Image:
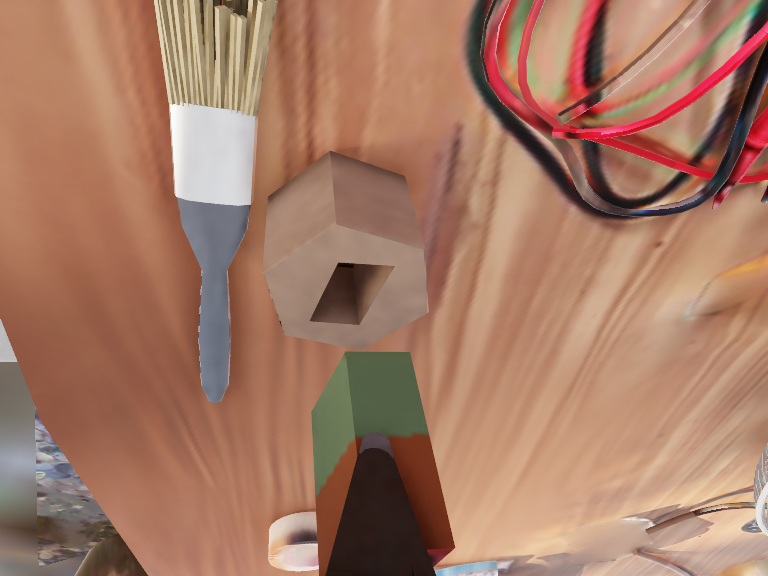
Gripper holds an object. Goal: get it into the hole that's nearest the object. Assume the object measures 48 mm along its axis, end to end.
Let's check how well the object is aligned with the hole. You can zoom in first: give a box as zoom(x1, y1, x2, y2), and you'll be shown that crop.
zoom(210, 180, 520, 490)
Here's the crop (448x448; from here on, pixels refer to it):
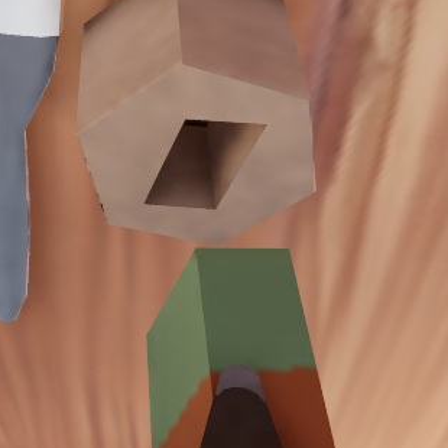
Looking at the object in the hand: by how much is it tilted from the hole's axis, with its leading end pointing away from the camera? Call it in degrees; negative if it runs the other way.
1
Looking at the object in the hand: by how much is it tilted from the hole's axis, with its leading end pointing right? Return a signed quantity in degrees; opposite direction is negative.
-1
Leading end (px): (214, 293)
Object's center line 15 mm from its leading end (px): (223, 365)
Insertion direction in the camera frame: [-0.12, -0.68, 0.72]
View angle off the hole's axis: 44 degrees
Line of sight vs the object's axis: 53 degrees
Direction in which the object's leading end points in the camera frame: [-0.13, -0.67, 0.73]
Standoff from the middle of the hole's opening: 35.3 mm
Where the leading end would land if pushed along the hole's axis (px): (201, 159)
